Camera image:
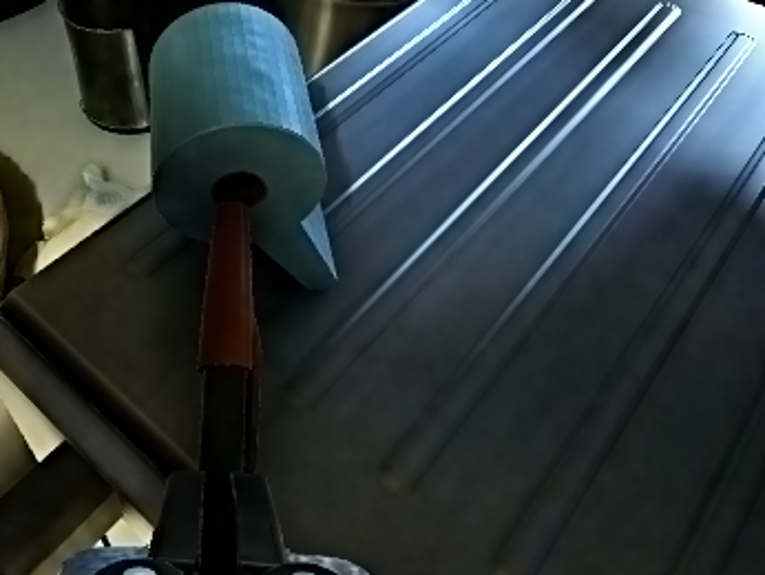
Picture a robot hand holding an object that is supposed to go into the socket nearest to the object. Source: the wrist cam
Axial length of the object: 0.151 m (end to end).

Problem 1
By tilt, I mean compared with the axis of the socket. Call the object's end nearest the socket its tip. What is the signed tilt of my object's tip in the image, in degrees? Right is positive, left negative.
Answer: 8°

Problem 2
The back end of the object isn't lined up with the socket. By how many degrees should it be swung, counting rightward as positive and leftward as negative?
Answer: +8°

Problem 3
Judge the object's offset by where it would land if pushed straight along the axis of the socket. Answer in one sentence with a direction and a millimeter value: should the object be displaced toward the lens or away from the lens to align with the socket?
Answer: It should be displaced 2.2 mm toward the lens.

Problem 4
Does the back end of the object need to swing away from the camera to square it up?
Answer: No

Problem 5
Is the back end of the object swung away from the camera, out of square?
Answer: Yes

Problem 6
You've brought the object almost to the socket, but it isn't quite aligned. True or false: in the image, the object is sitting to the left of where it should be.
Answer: True

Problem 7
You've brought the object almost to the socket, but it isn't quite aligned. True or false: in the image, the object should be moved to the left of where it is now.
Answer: False
